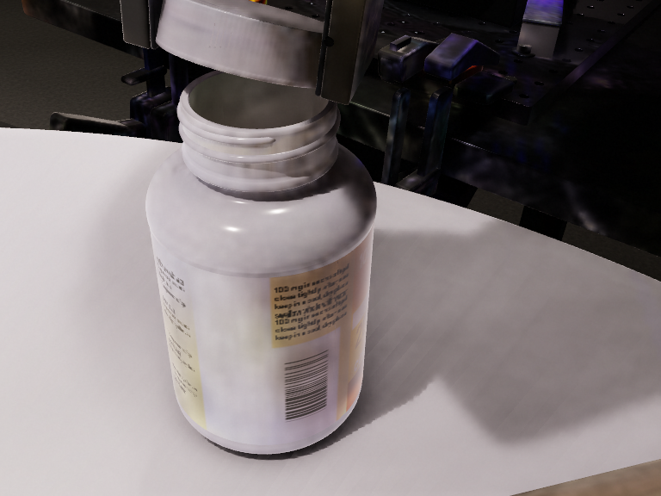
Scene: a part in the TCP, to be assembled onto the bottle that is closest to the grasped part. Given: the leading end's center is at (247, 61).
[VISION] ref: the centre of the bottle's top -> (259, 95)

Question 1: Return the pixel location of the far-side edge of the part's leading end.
(242, 47)

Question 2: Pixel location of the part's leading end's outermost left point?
(155, 39)

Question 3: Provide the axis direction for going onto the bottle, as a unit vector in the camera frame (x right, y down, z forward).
[-0.03, 0.79, 0.61]

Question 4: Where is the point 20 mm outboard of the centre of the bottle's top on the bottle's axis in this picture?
(255, 6)

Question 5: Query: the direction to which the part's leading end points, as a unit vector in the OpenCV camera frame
[-0.24, 0.90, 0.36]

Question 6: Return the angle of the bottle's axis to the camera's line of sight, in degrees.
64

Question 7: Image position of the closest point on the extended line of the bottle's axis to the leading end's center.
(258, 66)

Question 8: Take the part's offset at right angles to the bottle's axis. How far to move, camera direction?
2.5 mm toward the camera.

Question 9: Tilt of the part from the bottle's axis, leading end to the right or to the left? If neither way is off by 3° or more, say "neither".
left

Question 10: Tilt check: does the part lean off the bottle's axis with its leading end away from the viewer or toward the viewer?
toward

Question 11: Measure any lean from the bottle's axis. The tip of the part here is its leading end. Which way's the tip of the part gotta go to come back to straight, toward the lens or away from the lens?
Away
